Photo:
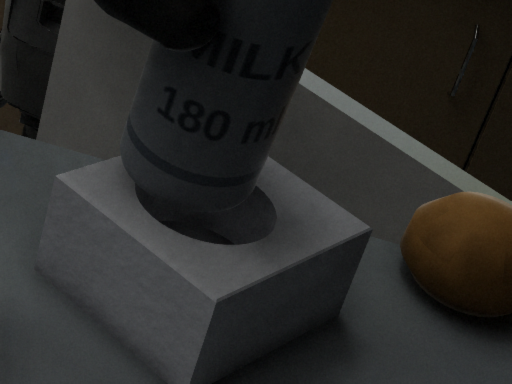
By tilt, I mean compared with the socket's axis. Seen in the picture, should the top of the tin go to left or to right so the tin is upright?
left

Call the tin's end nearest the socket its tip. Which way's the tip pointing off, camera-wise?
Away from the camera.

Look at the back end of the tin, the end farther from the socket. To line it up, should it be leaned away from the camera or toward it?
Away

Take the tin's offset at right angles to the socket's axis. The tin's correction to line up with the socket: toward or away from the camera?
Toward

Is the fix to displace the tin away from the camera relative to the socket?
No

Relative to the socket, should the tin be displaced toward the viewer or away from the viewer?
Toward the viewer

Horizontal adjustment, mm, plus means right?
10 mm

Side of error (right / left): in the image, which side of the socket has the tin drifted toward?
Left

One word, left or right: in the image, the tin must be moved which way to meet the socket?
right
